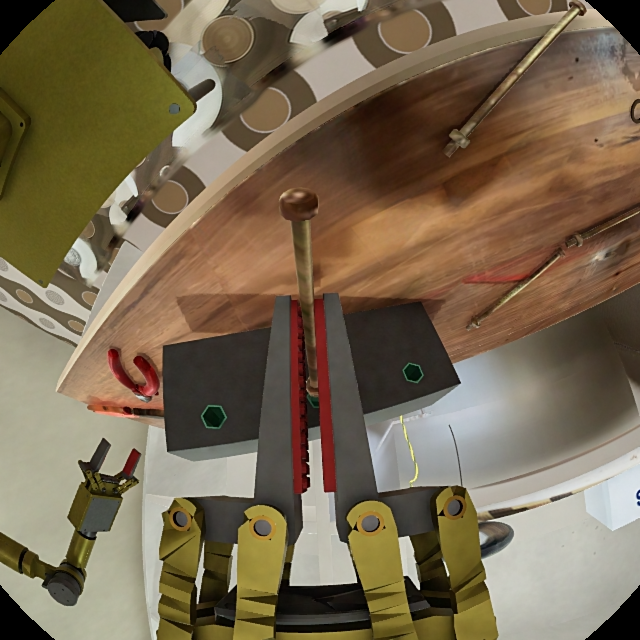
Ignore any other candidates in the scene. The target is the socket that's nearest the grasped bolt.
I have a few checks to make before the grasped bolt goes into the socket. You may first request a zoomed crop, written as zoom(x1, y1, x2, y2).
zoom(260, 360, 360, 460)
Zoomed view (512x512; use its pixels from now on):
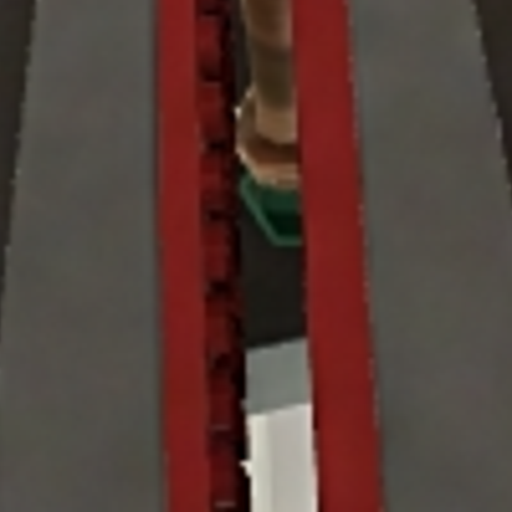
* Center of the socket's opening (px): (306, 187)
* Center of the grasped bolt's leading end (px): (285, 171)
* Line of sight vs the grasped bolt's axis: 19°
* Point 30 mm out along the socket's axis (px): (335, 92)
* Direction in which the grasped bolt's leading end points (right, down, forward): [0.02, 0.56, 0.83]
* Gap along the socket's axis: 0.0096 m
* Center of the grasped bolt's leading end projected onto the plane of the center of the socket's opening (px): (278, 198)
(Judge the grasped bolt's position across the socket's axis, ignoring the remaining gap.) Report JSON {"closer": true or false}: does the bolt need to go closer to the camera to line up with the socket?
{"closer": false}
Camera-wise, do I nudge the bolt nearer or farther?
farther
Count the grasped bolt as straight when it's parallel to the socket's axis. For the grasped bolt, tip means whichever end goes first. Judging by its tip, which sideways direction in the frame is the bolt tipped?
Right
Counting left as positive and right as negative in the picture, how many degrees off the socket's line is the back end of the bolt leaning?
6°
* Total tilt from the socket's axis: 6°
